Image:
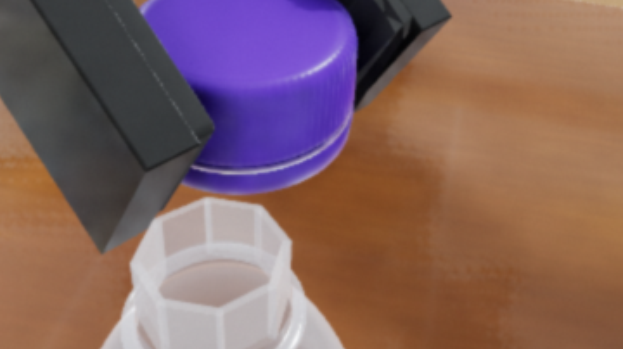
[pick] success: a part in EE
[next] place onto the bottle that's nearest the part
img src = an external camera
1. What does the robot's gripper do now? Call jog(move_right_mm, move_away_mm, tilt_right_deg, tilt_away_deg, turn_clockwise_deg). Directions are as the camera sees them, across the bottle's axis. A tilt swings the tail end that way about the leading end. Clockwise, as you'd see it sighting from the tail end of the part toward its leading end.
jog(-5.4, -0.3, 1, 0, 0)
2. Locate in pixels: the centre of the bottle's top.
(213, 250)
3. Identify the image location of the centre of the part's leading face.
(246, 120)
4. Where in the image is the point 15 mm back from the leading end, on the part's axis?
(243, 31)
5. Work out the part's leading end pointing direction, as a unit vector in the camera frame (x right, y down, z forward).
[-0.08, 0.83, 0.56]
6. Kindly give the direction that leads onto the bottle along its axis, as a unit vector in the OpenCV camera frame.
[-0.09, 0.83, 0.55]
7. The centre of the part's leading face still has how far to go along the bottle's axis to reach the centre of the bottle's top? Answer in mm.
25.9 mm
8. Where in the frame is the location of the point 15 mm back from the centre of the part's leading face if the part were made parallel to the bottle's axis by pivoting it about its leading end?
(244, 31)
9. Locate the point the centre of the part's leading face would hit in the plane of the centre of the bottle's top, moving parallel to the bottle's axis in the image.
(247, 246)
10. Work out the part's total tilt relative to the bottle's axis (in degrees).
1°
